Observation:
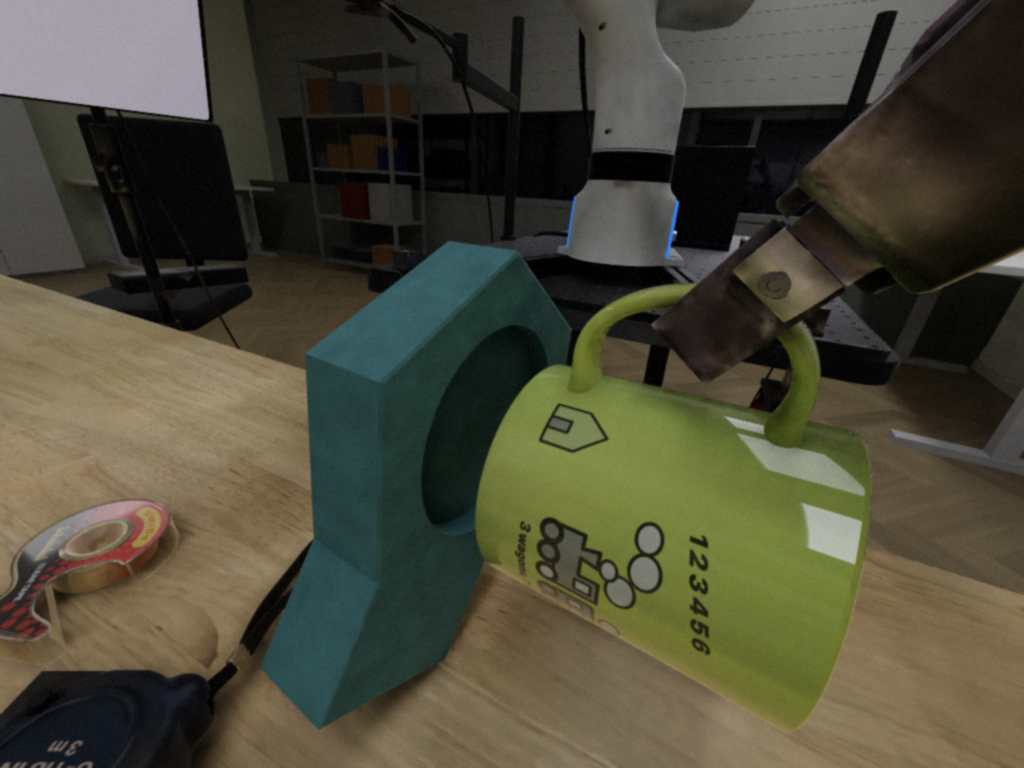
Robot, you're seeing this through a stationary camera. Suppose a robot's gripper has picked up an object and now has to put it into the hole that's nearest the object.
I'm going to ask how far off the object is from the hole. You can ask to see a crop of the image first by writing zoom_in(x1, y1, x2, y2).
zoom_in(370, 138, 1000, 768)
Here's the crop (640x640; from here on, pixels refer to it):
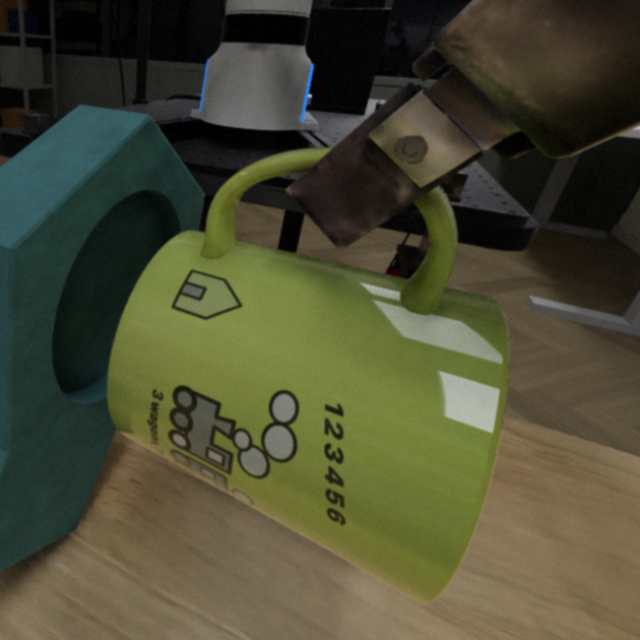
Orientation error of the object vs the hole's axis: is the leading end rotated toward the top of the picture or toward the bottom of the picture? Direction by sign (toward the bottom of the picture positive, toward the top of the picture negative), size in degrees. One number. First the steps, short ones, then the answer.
Leading end at [169, 331]
50 mm back along its center line: [294, 379]
If it were straight, that would be at [293, 383]
The difference has a component of 3.7 px toward the top of the picture
At about 2.92 px/mm, that's 3.7 / 2.92 = 1.3 mm
Its tail end leans asin(1.3 / 50) = 1° that way, so its leading end points toward the bottom of the picture
Final answer: 1
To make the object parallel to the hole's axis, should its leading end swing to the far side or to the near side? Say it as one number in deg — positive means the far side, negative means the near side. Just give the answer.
-2
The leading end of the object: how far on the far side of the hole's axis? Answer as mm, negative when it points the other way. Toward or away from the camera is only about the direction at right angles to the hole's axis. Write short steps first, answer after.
Leading end at [169, 331], hole at [129, 298]
Gap along the axis ≈ 17.8 mm
Pushed straight in, it lands at [132, 316]
Its miss has a component of 9.6 px to the far side
Scale that way ≈ 1.09 px/mm
Offset = 9.6 / 1.09 = 8.8 mm
Final answer: 8.8
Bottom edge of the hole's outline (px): [86, 403]
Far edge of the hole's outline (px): [167, 314]
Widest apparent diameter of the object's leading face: 216 px
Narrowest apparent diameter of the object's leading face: 85 px
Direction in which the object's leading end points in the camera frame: [-0.84, -0.24, 0.49]
